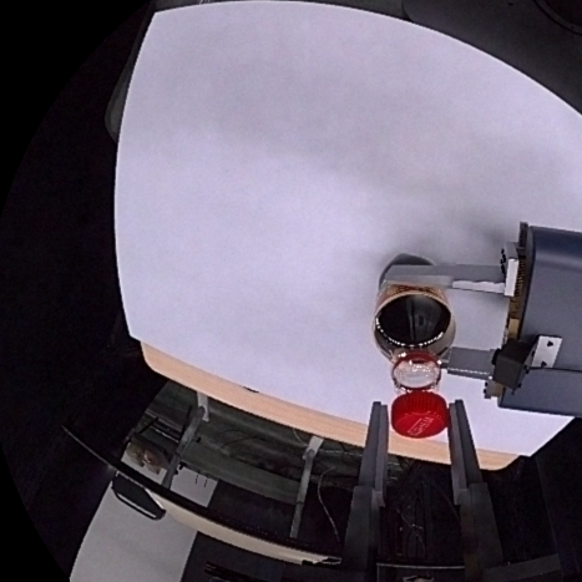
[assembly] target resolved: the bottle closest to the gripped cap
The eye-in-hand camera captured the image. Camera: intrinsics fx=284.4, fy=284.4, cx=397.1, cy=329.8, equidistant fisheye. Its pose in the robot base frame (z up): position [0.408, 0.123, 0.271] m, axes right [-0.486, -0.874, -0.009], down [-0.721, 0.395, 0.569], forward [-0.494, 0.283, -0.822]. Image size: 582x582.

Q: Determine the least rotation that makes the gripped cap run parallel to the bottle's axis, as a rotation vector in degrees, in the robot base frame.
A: [3, 5, 0]

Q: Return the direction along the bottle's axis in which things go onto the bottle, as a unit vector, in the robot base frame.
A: [0.00, 0.00, -1.00]

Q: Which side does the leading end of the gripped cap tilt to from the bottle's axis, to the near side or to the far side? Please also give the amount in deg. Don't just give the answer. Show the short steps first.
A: If it were straight, the gripped cap would be seen about 50° from end-on
It's seen about 56° from end-on
Its rear end leans 56 - 50 = 6° to the far side, so its leading end points to the near side
Final answer: 6° to the near side

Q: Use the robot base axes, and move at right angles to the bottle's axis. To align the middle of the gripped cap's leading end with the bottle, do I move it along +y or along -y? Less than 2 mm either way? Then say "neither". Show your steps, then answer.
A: Move right ≈ -0.3 mm, along [-0.41, -0.91, 0.00]
Move to the far side ≈ 1.9 mm, along [-0.91, 0.41, 0.00]
y: -0.3 × -0.91 + 1.9 × 0.41 = 1.1 mm
Final answer: neither

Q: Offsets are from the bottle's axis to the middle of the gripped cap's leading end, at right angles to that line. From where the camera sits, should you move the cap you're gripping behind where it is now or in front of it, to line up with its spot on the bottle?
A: Behind

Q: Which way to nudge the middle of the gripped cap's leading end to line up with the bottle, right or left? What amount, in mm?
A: 0.3 mm left

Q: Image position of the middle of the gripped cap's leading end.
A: (419, 406)

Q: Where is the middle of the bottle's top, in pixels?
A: (417, 390)

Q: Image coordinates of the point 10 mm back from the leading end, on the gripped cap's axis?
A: (419, 422)

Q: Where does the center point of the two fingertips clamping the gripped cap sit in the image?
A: (418, 413)

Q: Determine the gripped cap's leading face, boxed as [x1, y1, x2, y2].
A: [391, 389, 446, 421]

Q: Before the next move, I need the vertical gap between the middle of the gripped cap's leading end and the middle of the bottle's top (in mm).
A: 14.0

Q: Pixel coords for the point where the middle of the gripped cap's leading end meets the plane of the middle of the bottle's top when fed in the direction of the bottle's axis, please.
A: (418, 387)
